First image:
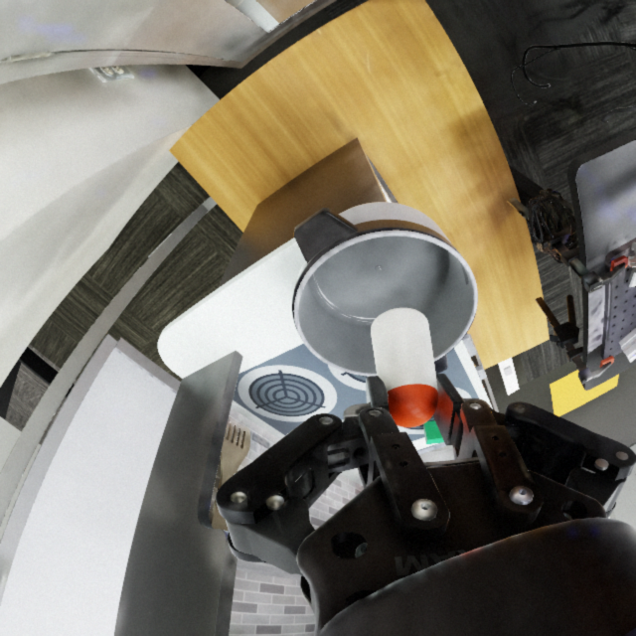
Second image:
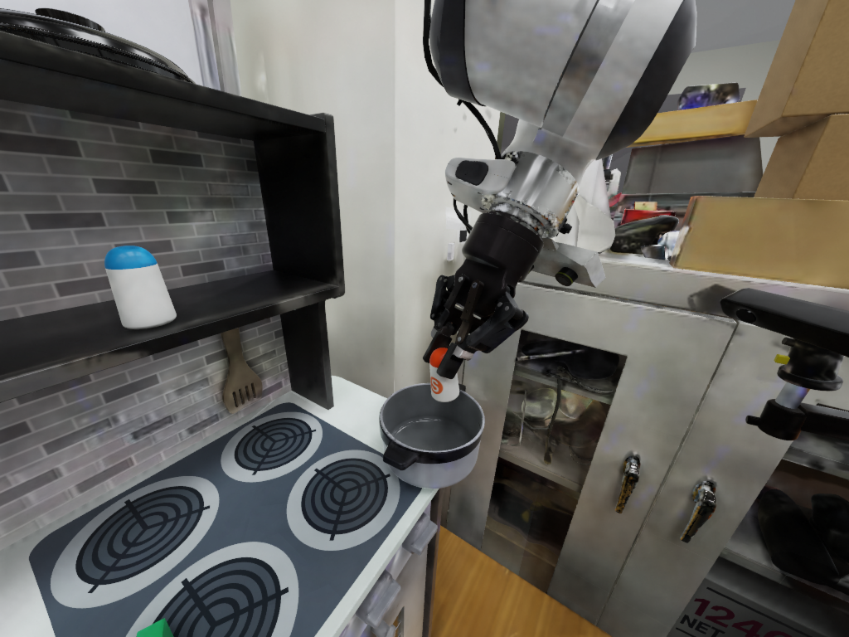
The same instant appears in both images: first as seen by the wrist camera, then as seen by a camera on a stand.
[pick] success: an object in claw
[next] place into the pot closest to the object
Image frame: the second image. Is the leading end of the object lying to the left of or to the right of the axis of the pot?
right
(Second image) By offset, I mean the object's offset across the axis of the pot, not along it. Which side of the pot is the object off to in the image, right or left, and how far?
Right, 14.2 mm
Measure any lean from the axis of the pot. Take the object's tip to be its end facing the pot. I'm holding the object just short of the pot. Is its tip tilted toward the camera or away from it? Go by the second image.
Away from the camera.
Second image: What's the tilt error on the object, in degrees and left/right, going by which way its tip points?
7.1° right
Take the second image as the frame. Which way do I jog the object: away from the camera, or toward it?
toward
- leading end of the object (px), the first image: (399, 324)
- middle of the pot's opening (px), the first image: (388, 317)
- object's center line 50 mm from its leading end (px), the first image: (409, 404)
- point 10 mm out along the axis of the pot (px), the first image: (390, 328)
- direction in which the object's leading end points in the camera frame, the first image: [0.03, -0.76, 0.65]
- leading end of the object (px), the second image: (445, 393)
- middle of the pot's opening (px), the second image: (432, 412)
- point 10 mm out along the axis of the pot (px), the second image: (432, 405)
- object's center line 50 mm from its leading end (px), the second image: (442, 358)
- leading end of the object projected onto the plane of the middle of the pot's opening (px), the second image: (444, 410)
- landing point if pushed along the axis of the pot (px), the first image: (393, 299)
